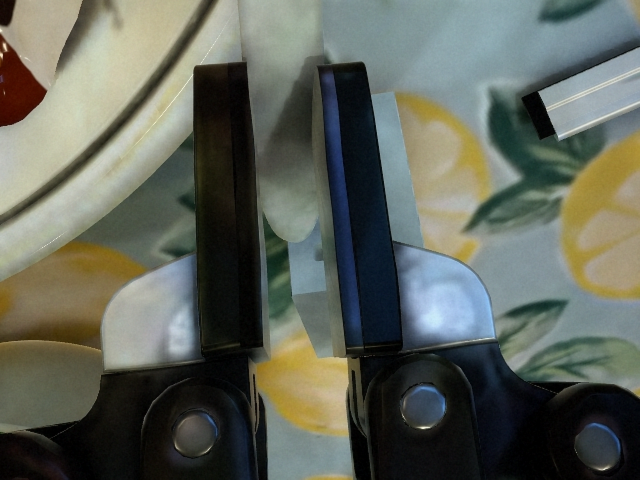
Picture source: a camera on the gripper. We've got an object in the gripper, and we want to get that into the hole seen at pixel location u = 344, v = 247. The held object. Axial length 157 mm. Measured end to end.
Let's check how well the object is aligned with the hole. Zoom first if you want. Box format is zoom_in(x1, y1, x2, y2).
zoom_in(150, 60, 420, 330)
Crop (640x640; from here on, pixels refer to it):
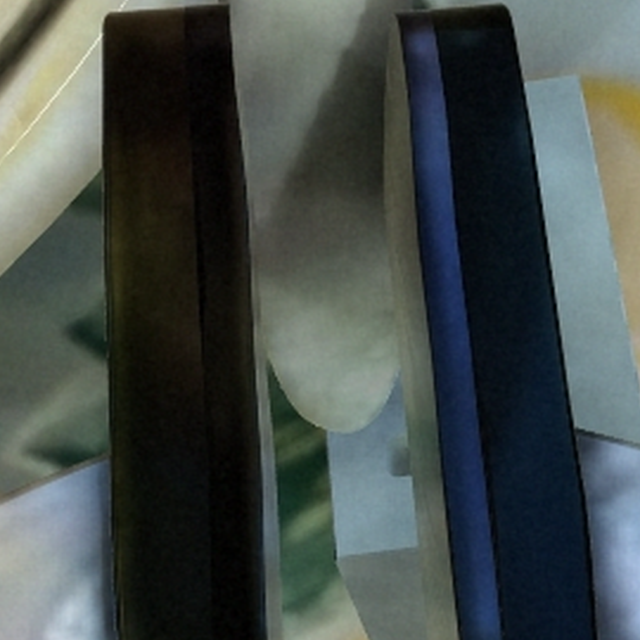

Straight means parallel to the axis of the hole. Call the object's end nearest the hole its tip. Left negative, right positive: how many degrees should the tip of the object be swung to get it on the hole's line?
5°

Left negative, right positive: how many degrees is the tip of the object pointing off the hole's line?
-5°

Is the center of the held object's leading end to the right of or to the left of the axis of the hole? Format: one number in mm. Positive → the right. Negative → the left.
-9.8

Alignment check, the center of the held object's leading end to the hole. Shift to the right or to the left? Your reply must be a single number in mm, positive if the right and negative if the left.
9.8
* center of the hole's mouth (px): (461, 445)
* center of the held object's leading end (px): (349, 426)
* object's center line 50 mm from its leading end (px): (310, 50)
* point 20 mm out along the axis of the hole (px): (445, 341)
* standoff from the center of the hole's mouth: 6.5 mm
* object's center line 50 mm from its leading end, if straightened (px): (231, 60)
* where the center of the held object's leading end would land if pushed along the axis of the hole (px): (359, 456)
